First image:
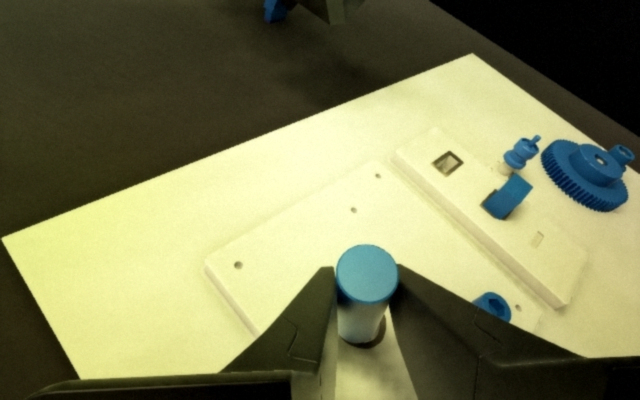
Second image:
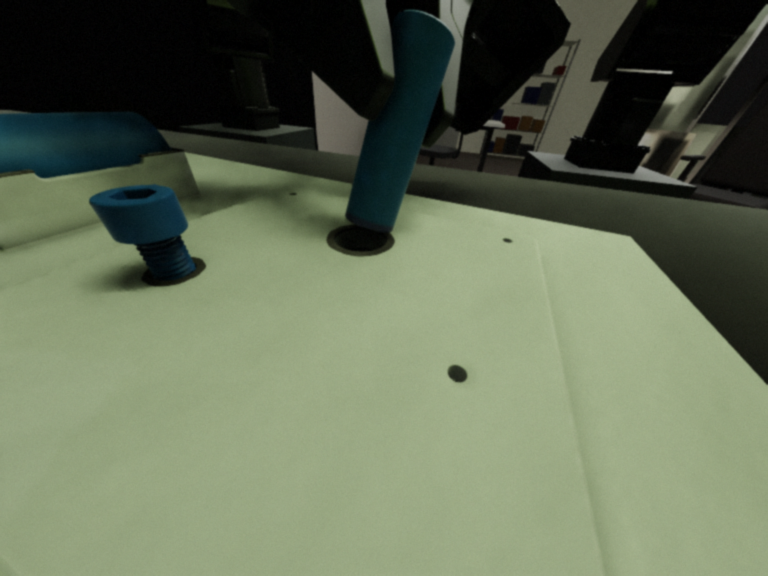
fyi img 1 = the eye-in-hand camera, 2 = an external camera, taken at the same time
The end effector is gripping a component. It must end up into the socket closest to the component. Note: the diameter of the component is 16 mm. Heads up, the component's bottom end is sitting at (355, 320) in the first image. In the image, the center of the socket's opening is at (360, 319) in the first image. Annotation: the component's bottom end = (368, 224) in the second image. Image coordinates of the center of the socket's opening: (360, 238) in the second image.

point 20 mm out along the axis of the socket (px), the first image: (382, 299)
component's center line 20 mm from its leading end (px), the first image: (359, 305)
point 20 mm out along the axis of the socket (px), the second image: (361, 171)
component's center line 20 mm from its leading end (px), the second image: (388, 158)
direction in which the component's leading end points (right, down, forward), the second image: [-0.31, 0.87, 0.40]
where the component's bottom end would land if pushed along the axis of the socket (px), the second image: (368, 234)
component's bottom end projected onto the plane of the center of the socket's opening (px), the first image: (352, 323)
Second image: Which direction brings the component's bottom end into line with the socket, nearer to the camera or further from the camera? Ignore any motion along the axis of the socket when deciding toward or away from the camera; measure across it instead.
nearer
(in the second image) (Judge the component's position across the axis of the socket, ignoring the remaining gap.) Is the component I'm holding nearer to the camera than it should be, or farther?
It's farther than it should be.
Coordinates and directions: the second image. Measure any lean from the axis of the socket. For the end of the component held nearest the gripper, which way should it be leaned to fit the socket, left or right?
left
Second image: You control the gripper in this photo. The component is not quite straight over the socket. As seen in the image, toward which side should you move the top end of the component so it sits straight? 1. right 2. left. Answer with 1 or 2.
2
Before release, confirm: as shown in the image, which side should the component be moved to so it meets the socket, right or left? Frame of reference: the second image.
Left
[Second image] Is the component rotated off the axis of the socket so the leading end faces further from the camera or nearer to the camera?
nearer
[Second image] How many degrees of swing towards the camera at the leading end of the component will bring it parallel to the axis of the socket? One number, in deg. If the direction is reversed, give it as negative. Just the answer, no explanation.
-12.3
